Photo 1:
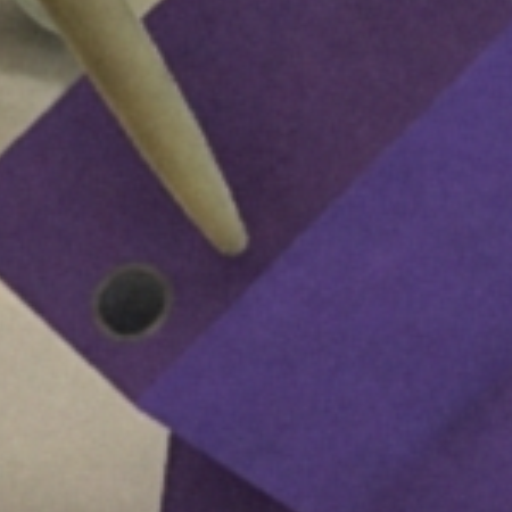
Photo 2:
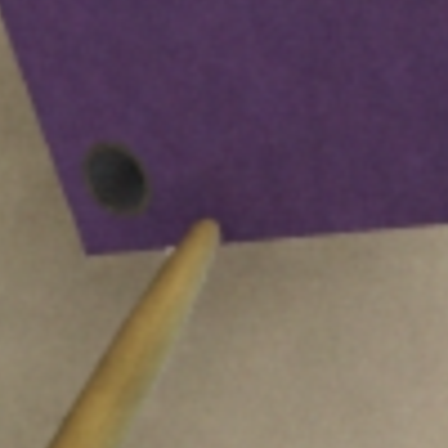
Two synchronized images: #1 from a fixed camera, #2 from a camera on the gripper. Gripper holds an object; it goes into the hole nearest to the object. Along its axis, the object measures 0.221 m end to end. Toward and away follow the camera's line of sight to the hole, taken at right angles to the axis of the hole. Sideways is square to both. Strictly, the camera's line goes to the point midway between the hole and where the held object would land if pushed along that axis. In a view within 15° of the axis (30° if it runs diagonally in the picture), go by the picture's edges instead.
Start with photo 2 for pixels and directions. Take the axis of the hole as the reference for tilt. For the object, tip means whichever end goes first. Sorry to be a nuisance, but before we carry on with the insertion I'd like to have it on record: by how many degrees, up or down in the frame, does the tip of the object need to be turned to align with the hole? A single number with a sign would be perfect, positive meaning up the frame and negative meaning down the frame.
-11°
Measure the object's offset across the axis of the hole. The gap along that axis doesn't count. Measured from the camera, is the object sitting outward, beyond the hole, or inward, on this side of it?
Inward
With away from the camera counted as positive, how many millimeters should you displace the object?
6 mm
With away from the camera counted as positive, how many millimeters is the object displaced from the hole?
-6 mm
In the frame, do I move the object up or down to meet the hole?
up
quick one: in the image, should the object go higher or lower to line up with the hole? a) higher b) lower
a
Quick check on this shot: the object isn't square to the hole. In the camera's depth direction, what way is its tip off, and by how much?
Away from the camera, 3°
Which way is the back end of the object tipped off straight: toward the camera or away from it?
The back end is tipped toward the camera.
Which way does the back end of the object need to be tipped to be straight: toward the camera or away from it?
The back end needs to be tipped away from the camera.
